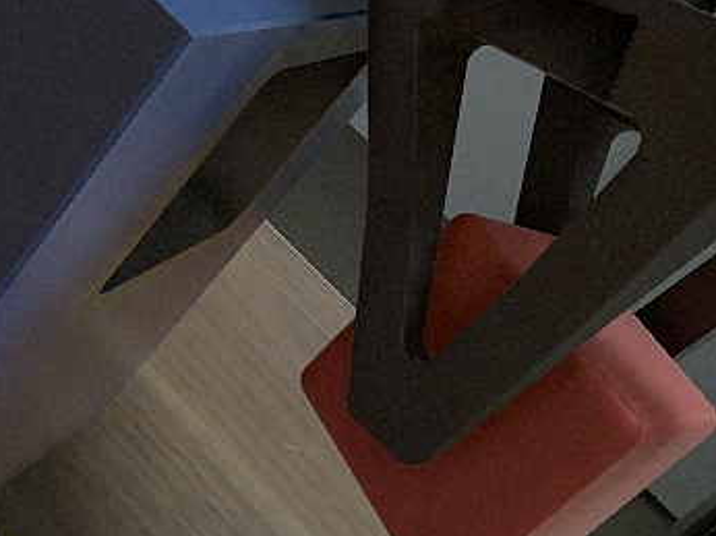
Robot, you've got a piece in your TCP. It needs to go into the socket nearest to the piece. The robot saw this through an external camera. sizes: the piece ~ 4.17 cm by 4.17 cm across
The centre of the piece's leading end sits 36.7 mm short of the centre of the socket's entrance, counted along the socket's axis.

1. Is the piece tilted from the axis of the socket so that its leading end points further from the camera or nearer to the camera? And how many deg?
22.9 degrees further
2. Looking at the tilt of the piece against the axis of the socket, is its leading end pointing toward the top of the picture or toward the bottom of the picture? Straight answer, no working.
Up
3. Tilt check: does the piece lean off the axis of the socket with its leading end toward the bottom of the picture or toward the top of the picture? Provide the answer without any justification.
Up
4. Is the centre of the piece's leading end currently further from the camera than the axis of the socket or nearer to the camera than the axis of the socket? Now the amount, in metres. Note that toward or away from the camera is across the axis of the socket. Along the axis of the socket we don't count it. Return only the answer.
0.0195 m further
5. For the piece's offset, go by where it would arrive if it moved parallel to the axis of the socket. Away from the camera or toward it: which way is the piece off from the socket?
away
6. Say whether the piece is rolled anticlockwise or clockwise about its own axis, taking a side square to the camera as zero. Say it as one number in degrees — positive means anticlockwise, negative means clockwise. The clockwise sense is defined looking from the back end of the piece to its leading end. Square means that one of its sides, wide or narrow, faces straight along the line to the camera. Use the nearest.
21.6
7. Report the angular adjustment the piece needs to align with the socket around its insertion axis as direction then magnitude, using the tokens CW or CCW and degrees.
CCW 3.6
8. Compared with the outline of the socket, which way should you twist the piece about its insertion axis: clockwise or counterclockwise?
Twist it counterclockwise.
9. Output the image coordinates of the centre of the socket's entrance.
[248, 163]
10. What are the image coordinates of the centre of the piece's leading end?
[434, 300]
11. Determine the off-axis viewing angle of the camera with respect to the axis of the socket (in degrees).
78.5
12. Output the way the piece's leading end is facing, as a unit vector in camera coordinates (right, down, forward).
[-0.50, -0.68, 0.53]
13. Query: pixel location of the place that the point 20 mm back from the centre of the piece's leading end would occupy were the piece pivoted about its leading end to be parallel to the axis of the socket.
[520, 383]
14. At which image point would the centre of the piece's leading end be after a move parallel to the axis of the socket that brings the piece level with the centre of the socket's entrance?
[285, 155]
